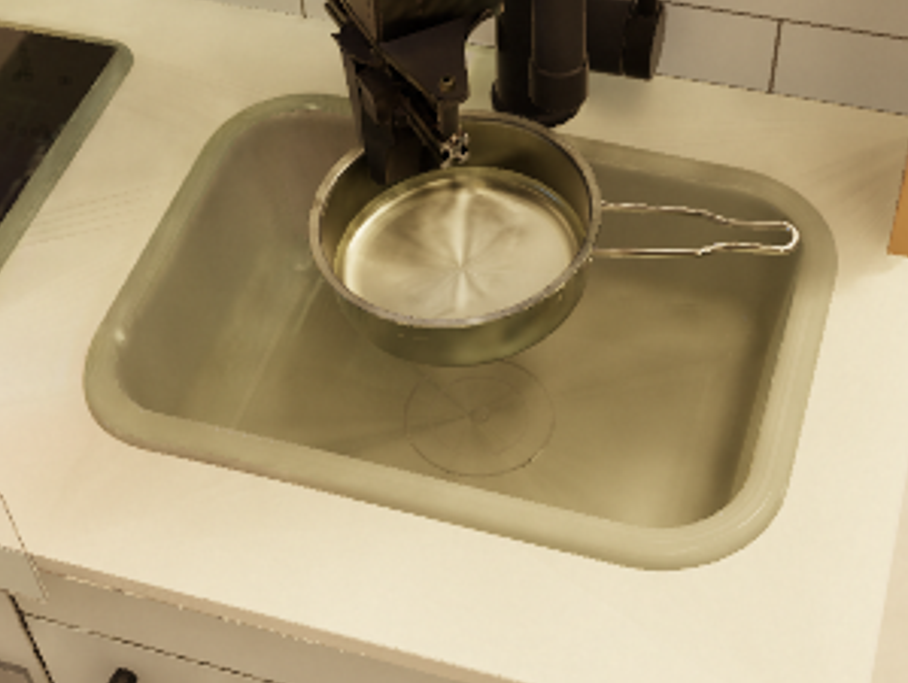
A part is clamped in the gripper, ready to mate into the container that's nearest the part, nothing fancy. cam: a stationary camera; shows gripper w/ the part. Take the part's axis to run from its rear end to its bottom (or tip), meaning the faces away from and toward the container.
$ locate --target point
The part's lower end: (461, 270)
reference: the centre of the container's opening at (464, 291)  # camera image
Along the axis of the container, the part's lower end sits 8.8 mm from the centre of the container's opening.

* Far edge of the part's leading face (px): (457, 180)
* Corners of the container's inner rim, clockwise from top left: (257, 92), (823, 193), (736, 552), (80, 396)
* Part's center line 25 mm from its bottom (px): (454, 222)
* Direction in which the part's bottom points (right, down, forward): [0.13, 0.62, 0.78]
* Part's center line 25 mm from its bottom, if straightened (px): (459, 220)
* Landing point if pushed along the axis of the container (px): (462, 287)

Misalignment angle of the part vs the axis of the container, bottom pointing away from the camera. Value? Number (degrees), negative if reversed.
2

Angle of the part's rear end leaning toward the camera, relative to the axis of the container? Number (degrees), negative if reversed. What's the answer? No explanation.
2

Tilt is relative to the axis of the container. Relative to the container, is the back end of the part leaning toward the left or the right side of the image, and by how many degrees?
Toward the left side, 4 degrees

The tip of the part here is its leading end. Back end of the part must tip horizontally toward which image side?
Right
